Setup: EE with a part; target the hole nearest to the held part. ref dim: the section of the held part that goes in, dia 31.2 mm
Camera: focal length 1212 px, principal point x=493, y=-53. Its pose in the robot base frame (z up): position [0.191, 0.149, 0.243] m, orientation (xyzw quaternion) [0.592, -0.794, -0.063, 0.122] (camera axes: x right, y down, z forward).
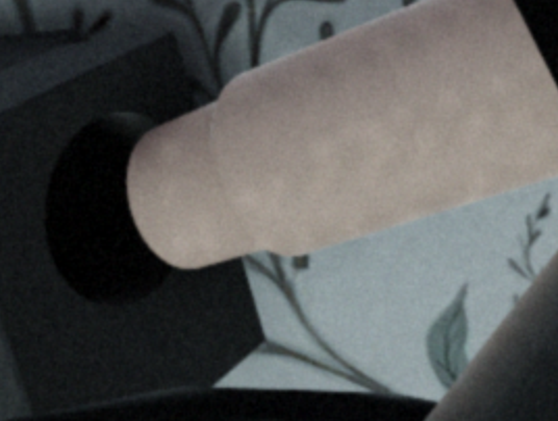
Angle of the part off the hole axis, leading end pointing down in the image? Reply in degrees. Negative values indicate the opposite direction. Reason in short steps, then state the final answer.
Leading end at x=174, y=198
50 mm back along its center line: x=423, y=109
If it were straight, that would be at x=416, y=190
The difference has a component of 82.2 px up in the image
At about 6.64 px/mm, that's 82.2 / 6.64 = 12.4 mm
Its rear end leans asin(12.4 / 50) = 14° that way, so its leading end points down in the image
Answer: +14
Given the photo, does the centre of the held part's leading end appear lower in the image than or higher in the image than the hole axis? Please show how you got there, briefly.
Leading end at x=174, y=198, hole at x=123, y=207
Gap along the axis ≈ 6.3 mm
Pushed straight in, it lands at x=148, y=198
Its miss has a component of 7.9 px up in the image
Scale that way ≈ 5.99 px/mm
Offset = 7.9 / 5.99 = 1.3 mm
Answer: higher
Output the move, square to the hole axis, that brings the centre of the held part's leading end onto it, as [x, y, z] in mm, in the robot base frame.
[1.7, 3.1, 4.6]
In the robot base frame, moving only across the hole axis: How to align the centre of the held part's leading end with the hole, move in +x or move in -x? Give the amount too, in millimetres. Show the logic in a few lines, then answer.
Move down in the image ≈ 1.3 mm, along [-0.86, 0.27, 0.43]
Move away from the camera ≈ -5.6 mm, along [-0.51, -0.49, -0.71]
x: 1.3 × -0.86 + -5.6 × -0.51 = 1.7 mm
Answer: 1.7 mm +x
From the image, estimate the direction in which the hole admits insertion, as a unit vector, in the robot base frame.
[-0.02, 0.83, -0.55]
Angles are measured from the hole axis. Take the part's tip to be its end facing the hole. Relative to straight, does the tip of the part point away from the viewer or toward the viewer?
toward
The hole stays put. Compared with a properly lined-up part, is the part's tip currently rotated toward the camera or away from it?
The tip is rotated 6° toward the camera.
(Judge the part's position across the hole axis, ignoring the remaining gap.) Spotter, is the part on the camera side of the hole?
No
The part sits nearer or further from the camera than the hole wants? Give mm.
Further, 5.6 mm.
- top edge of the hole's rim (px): x=126, y=112
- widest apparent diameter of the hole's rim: 194 px
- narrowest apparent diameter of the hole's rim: 145 px
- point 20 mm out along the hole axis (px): x=210, y=205
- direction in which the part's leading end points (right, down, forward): [-0.87, 0.35, 0.35]
